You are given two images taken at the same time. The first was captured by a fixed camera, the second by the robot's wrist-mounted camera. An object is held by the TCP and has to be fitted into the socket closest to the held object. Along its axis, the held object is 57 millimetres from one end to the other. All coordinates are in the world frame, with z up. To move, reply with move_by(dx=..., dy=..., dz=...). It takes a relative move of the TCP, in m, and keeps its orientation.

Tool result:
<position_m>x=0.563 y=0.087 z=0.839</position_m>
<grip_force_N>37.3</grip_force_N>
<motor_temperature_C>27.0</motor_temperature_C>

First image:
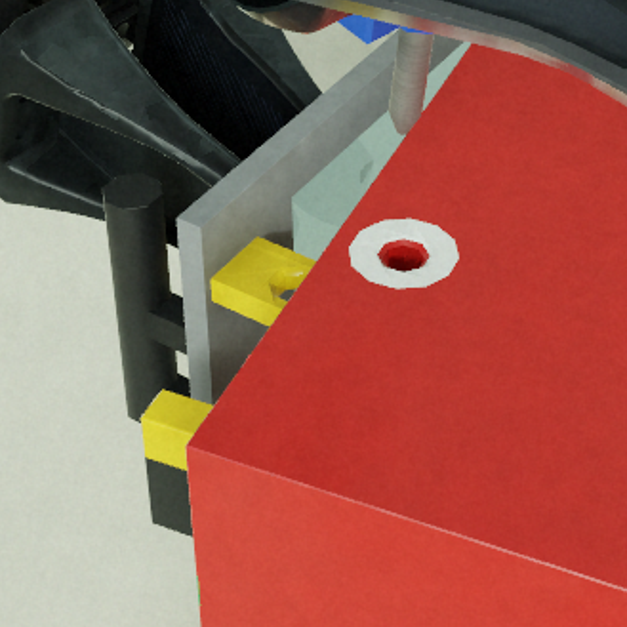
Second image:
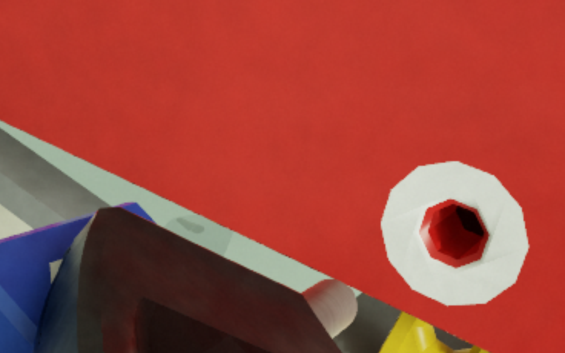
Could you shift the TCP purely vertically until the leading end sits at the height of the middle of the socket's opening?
move_by(dx=0.000, dy=0.000, dz=-0.025)
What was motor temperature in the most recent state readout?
27.0 C
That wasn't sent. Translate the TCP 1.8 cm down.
move_by(dx=0.000, dy=0.000, dz=-0.018)
